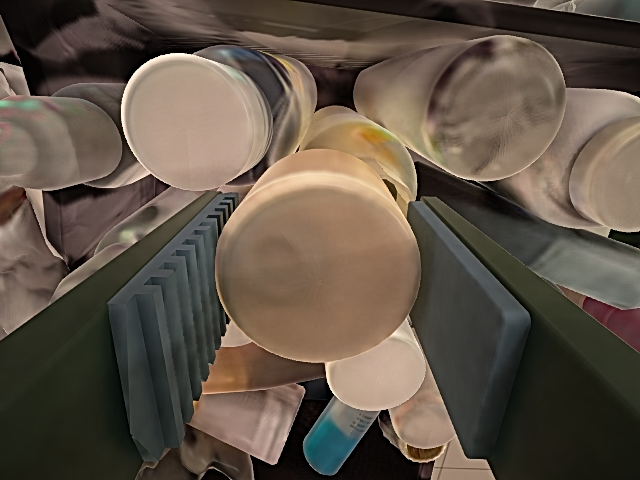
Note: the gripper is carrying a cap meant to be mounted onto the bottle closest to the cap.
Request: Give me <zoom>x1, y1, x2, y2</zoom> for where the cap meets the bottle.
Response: <zoom>200, 70, 510, 380</zoom>
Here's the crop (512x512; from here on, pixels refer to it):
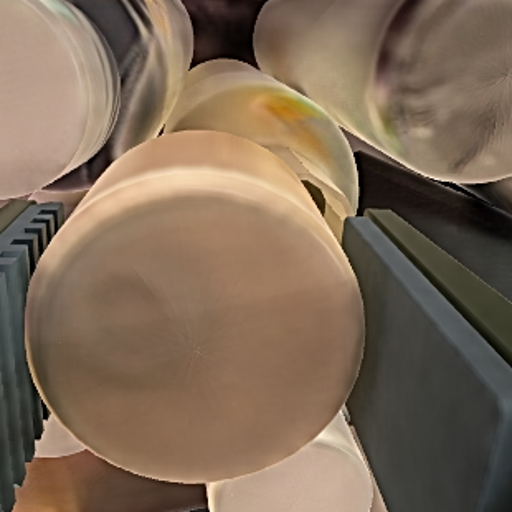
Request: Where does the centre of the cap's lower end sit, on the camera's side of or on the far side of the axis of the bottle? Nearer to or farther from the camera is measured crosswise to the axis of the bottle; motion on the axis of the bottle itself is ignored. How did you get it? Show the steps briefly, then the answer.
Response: Leading end at [199, 255], bottle at [278, 254]
Gap along the axis ≈ 20.9 mm
Pushed straight on, it lands at [197, 218]
Its miss has a component of 55.4 px towards the camera
Scale that way ≈ 4.81 px/mm
Offset = 55.4 / 4.81 = 11.5 mm
Answer: camera's side
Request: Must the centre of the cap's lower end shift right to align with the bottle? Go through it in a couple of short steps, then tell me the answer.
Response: Leading end at [199, 255], bottle at [278, 254]
Gap along the axis ≈ 20.9 mm
Pushed straight on, it lands at [197, 218]
Its miss has a component of 70.1 px left
Scale that way ≈ 5.1 px/mm
Offset = 70.1 / 5.1 = 13.7 mm
Answer: yes
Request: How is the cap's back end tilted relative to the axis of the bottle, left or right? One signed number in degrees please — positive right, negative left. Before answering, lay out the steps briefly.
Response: Leading end at [199, 255]
30 mm back along its center line: [198, 341]
If it were straight, that would be at [203, 346]
The difference has a component of 3.3 px left
At about 8.72 px/mm, that's 3.3 / 8.72 = 0.4 mm
Its back end leans asin(0.4 / 30) = 1° that way, so its leading end points right
Answer: -1
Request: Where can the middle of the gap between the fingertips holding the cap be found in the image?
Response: [198, 287]
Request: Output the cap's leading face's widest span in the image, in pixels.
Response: 245 px
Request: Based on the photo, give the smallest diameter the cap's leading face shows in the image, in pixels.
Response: 232 px
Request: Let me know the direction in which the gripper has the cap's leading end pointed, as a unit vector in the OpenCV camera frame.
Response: [0.00, -0.37, 0.93]
